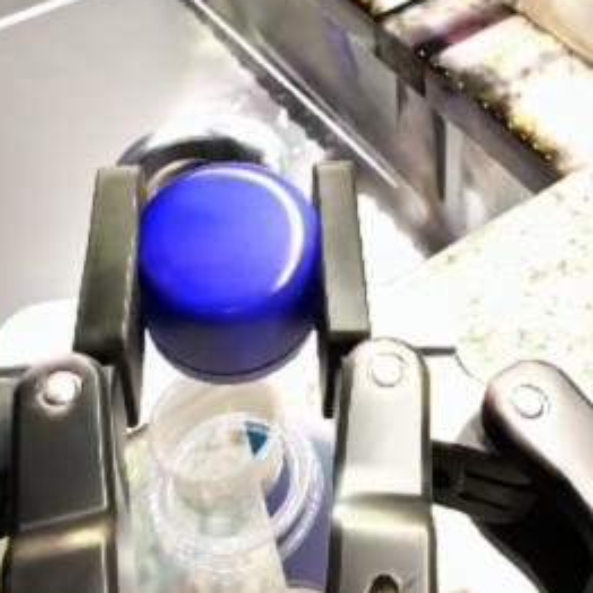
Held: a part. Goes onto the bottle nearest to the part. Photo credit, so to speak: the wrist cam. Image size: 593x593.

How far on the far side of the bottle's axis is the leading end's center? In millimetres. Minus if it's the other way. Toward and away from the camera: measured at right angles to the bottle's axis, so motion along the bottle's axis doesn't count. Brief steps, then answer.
Leading end at (234,302), bottle at (215,420)
Gap along the axis ≈ 24.3 mm
Pushed straight on, it lands at (252,379)
Its miss has a component of 26.7 px to the far side
Scale that way ≈ 4.58 px/mm
Offset = 26.7 / 4.58 = 5.8 mm
Answer: +5.8
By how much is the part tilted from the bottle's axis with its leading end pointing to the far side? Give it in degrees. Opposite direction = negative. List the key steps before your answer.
Leading end at (234,302)
20 mm back along its center line: (227,241)
If it were straight, that would be at (216,226)
The difference has a component of 15.8 px to the near side
At about 4.59 px/mm, that's 15.8 / 4.59 = 3.4 mm
Its back end leans asin(3.4 / 20) = 10° that way, so its leading end points to the far side
Answer: +10
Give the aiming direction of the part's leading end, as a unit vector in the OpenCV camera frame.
[-0.06, 0.67, 0.74]
